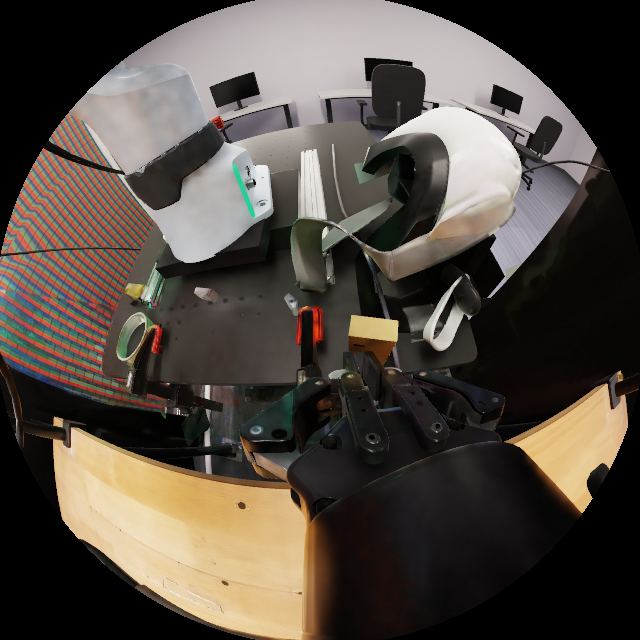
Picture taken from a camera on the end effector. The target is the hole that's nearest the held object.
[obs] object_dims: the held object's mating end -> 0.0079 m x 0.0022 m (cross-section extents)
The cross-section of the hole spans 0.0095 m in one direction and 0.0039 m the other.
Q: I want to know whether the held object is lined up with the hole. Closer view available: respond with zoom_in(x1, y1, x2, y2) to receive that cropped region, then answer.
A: zoom_in(320, 310, 420, 410)
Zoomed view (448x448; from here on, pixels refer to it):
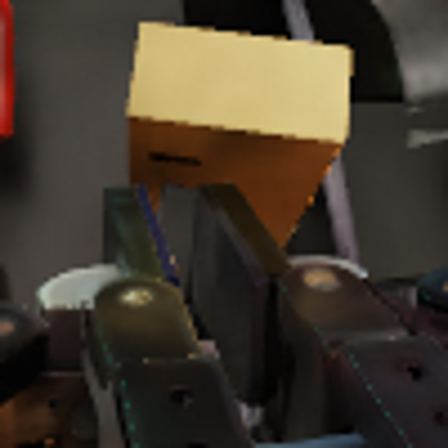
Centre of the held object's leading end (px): (184,186)
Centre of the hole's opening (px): (175,159)
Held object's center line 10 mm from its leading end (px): (174,241)
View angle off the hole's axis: 71°
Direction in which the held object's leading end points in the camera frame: [0.20, -0.96, 0.18]
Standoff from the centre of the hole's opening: 4 mm
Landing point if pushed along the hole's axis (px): (187,164)
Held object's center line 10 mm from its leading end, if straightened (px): (177,240)
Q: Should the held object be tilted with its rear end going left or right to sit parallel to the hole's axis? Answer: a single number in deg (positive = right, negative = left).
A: 3
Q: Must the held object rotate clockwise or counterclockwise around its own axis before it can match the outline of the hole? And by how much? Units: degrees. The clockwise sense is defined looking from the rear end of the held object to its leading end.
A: Unclear from this view: probably between 1° counterclockwise and 48° counterclockwise. A closer look or another angle would help.
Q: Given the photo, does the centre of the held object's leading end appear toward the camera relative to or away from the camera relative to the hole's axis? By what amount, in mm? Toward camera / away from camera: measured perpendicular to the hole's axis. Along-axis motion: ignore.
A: Can't tell exactly from this view: somewhere between 2 mm toward and 9 mm away. A closer look or another angle would help.
